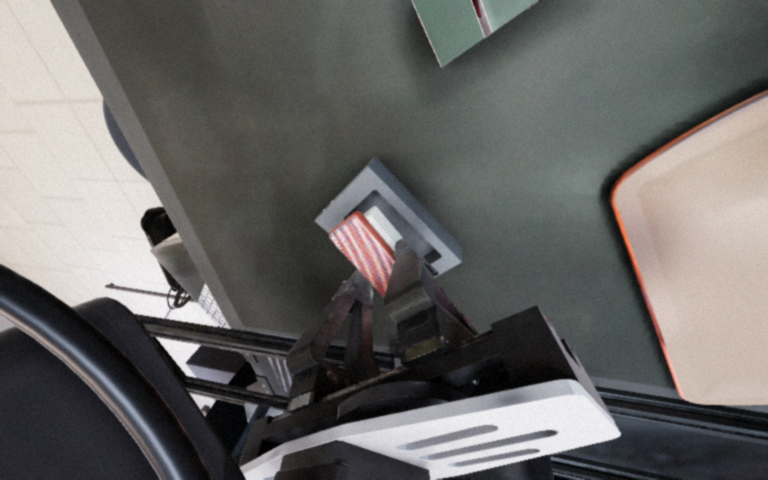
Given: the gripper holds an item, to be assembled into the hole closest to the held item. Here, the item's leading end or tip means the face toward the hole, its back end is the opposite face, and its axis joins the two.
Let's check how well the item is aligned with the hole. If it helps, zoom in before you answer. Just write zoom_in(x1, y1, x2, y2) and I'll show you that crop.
zoom_in(340, 150, 500, 310)
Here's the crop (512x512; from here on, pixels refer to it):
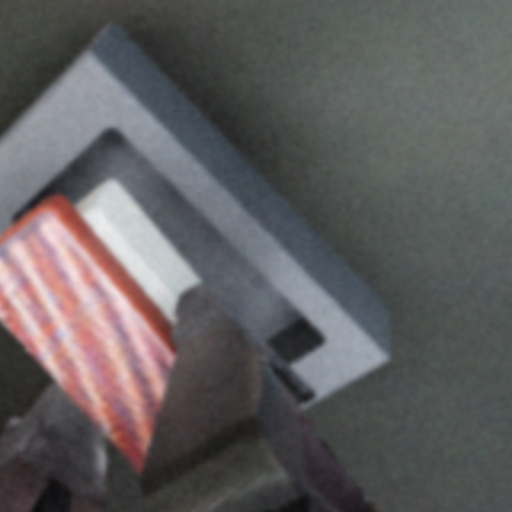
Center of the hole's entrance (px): x=168, y=280
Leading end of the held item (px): x=156, y=329
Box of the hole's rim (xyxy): [8, 123, 329, 410]
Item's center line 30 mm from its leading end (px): x=133, y=398
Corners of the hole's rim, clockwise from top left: x=8, y=220, x=111, y=123, x=329, y=341, x=216, y=410
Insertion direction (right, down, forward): [0.20, -0.54, 0.82]
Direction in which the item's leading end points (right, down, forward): [0.17, -0.42, 0.89]
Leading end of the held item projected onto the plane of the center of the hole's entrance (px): x=163, y=307
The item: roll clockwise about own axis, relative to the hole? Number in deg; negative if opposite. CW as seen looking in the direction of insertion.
4
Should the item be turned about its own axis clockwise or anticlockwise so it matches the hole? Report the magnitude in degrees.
Anticlockwise, 4°
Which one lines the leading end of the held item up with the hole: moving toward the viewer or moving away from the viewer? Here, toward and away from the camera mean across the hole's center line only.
Toward
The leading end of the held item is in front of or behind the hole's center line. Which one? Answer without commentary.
Behind
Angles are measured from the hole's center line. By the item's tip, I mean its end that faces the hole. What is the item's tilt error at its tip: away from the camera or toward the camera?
The tip is off by 8° away from the camera.
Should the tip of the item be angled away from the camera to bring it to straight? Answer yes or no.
no
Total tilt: 8°
